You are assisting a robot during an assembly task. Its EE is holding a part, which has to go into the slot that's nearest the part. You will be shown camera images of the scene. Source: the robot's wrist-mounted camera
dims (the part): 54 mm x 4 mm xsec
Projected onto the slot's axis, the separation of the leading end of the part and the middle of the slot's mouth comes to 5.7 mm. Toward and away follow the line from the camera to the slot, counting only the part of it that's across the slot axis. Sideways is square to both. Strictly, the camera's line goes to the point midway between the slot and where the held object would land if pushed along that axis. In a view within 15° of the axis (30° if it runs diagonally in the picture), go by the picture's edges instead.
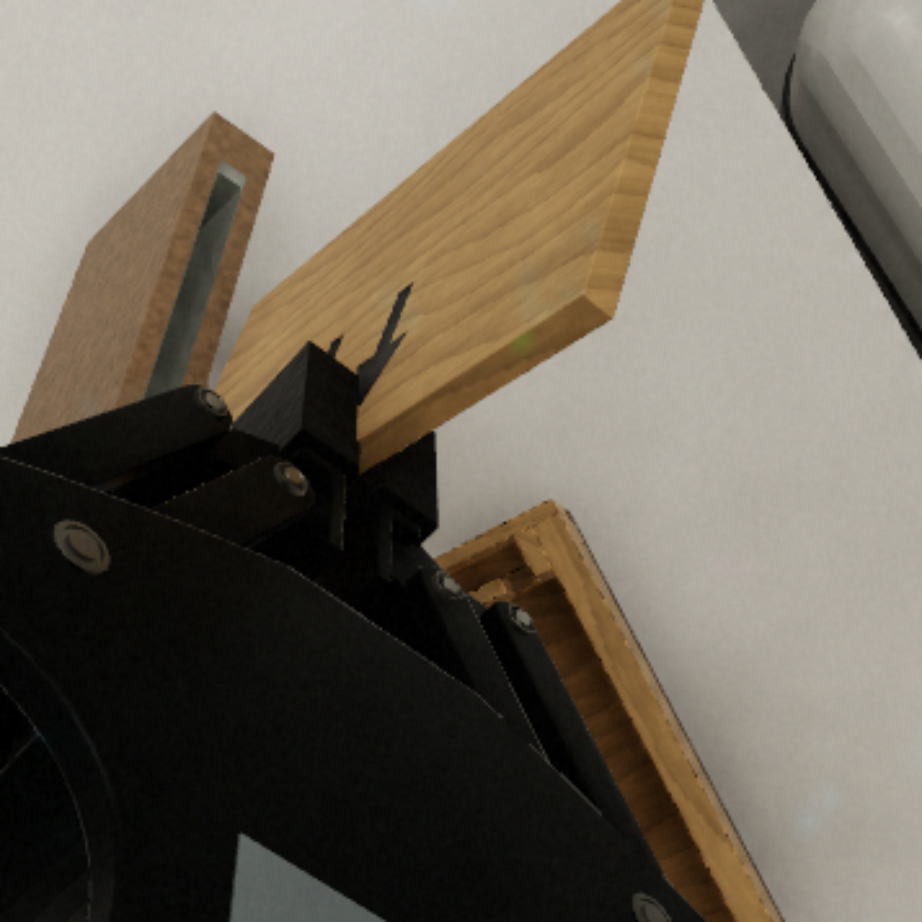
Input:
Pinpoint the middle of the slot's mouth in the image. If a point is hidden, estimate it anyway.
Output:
[192, 298]
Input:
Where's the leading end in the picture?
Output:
[201, 448]
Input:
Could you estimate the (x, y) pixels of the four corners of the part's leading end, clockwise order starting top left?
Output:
[252, 306], [273, 321], [144, 609], [119, 593]
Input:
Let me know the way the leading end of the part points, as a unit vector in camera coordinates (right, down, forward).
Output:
[-0.53, 0.34, 0.77]
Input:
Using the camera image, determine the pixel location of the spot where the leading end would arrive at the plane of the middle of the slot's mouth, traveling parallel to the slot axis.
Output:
[179, 465]
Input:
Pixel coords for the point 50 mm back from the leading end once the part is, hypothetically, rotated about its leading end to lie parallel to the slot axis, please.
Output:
[430, 267]
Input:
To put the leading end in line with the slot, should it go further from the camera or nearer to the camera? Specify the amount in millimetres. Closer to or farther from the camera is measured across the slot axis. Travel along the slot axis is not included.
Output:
Further, 24.7 mm
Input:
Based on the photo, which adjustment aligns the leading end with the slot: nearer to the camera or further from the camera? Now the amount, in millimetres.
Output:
Further, 24.7 mm
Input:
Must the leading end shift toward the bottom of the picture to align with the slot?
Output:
No
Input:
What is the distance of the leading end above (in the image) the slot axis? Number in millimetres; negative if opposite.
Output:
-17.5
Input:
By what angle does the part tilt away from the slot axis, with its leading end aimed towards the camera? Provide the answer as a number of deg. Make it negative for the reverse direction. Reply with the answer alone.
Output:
-5.8
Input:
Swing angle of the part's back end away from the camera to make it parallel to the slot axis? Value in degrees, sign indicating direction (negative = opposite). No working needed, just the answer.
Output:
+5.8
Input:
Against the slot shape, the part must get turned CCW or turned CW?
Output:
CCW
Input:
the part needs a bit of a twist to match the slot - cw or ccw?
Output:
ccw
